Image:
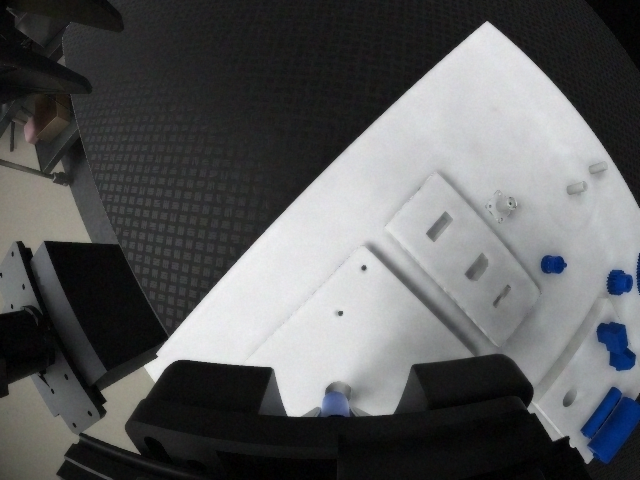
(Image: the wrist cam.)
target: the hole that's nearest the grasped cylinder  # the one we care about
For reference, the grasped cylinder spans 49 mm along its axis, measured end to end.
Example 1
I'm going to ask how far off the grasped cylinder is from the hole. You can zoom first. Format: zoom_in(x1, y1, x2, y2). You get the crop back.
zoom_in(280, 340, 380, 440)
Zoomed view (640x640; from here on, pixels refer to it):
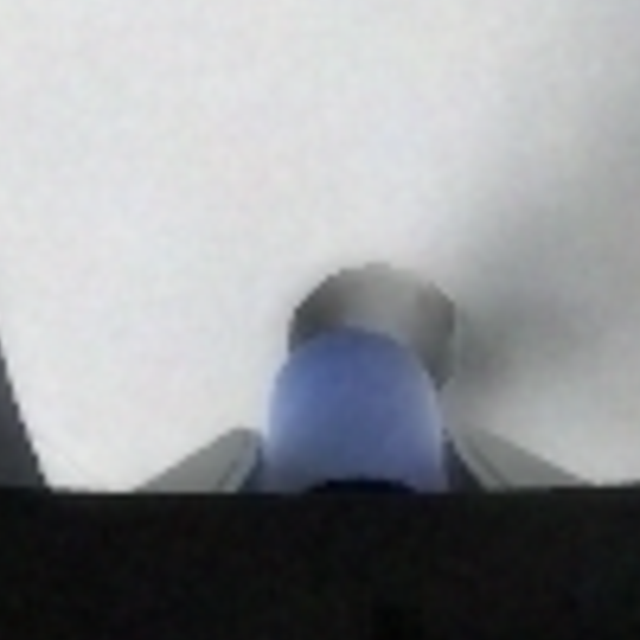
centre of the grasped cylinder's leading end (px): [351, 403]
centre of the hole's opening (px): [375, 341]
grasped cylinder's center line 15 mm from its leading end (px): [353, 447]
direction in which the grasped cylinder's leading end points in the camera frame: [0.04, 0.27, 0.96]
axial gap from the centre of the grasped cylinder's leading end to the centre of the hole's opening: 4.6 mm
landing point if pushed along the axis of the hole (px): [351, 382]

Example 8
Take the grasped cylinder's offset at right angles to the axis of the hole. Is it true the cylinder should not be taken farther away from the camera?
Yes

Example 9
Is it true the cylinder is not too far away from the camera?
No

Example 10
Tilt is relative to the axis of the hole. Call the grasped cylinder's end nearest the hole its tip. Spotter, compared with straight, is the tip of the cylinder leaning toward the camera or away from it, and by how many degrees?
Away from the camera, 13°
